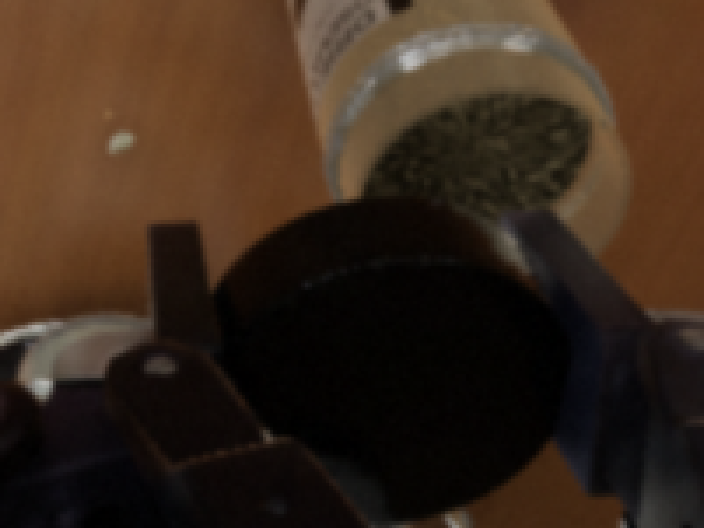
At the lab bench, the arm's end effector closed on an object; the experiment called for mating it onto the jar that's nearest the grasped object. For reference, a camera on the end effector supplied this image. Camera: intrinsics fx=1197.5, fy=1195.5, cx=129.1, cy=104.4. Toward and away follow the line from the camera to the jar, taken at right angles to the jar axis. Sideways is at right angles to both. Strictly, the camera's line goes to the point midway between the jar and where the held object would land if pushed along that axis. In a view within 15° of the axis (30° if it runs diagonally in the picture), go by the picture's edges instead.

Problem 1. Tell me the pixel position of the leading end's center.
(369, 335)
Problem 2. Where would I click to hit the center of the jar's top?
(489, 204)
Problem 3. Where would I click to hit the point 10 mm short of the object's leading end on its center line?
(387, 391)
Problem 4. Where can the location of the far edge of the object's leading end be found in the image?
(410, 447)
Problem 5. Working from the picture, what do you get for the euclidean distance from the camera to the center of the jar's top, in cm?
17.8 cm
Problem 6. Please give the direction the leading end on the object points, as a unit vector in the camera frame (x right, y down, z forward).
[-0.05, -0.51, 0.86]
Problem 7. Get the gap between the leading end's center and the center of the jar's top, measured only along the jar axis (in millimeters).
21.3 mm
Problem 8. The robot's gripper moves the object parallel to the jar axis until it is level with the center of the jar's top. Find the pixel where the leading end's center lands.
(345, 232)
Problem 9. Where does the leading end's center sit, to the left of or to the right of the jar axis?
Left
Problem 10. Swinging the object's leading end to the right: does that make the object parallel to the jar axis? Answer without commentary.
Yes
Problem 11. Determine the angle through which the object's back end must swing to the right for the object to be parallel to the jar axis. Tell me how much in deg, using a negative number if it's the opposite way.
-3
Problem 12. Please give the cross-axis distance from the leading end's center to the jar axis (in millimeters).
20.7 mm
